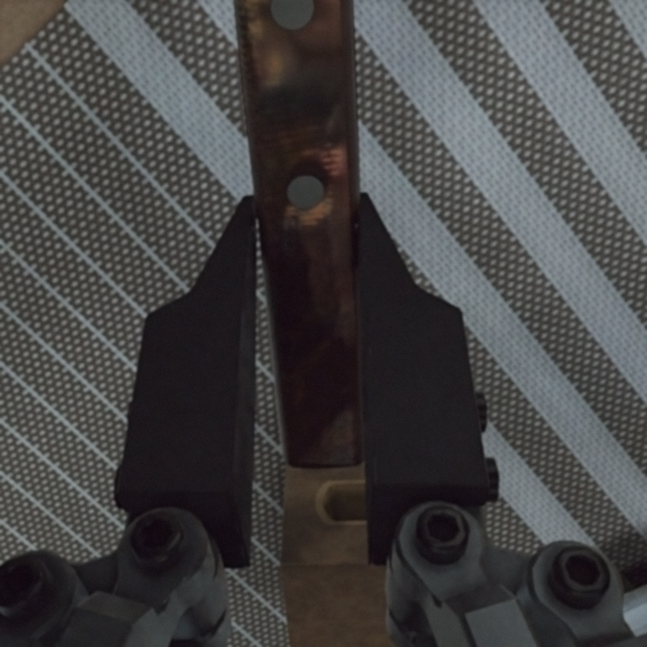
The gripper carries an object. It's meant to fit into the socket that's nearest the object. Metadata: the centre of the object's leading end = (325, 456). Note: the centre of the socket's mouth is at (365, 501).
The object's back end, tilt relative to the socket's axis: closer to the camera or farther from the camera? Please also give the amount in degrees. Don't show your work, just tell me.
0 degrees

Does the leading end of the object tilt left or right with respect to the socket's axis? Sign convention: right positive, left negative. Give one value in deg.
0

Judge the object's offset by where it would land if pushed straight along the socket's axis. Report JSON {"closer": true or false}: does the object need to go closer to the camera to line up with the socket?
{"closer": false}

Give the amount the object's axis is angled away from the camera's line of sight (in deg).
43 degrees

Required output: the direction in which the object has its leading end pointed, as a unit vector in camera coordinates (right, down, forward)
[0.05, 0.80, 0.60]

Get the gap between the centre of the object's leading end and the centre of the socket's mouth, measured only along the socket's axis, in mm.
16.8 mm

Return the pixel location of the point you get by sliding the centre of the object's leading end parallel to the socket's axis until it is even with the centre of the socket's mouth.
(328, 509)
